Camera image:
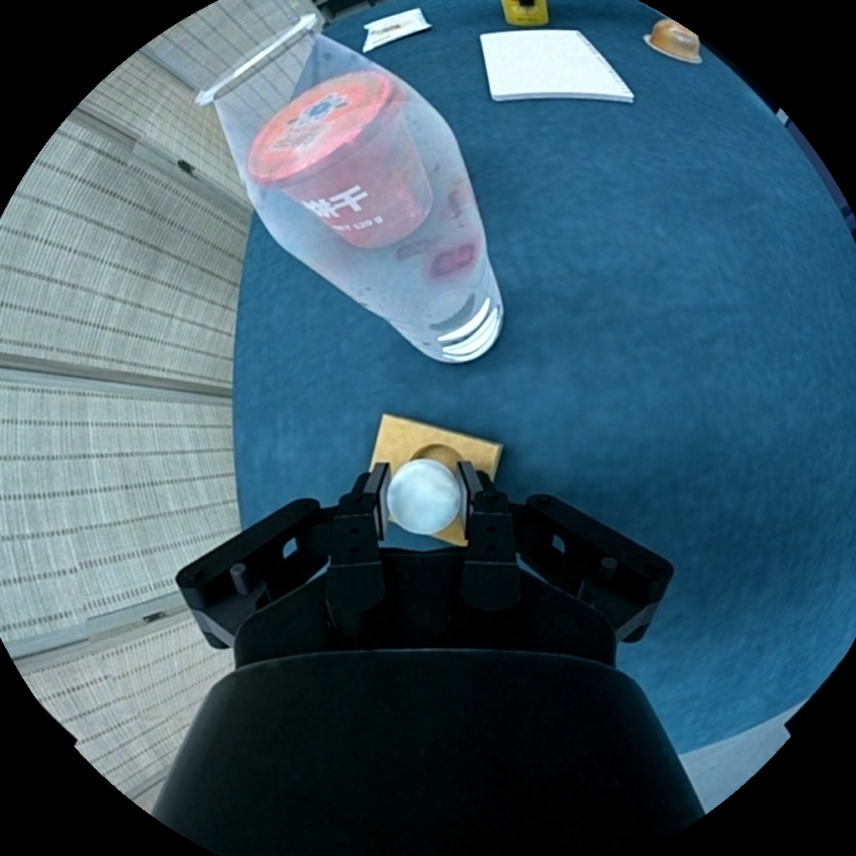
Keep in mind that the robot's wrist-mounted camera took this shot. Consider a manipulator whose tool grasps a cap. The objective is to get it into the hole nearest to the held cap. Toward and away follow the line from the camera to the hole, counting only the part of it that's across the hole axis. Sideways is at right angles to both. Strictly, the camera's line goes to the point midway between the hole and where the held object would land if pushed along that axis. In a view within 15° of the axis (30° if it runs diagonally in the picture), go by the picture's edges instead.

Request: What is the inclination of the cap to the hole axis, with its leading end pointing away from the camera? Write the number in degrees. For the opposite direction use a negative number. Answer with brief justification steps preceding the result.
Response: Leading end at [423, 492]
10 mm back along its center line: [423, 496]
If it were straight, that would be at [417, 495]
The difference has a component of 5.7 px towards the camera
At about 2.05 px/mm, that's 5.7 / 2.05 = 2.8 mm
Its tail end leans asin(2.8 / 10) = 16° that way, so its leading end points away from the camera
Final answer: 16
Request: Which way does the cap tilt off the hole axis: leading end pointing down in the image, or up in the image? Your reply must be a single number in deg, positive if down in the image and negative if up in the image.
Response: -8
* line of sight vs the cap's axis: 10 degrees
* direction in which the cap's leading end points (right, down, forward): [-0.01, 0.03, 1.00]
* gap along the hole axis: 30.2 mm
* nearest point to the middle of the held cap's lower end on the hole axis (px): [419, 482]
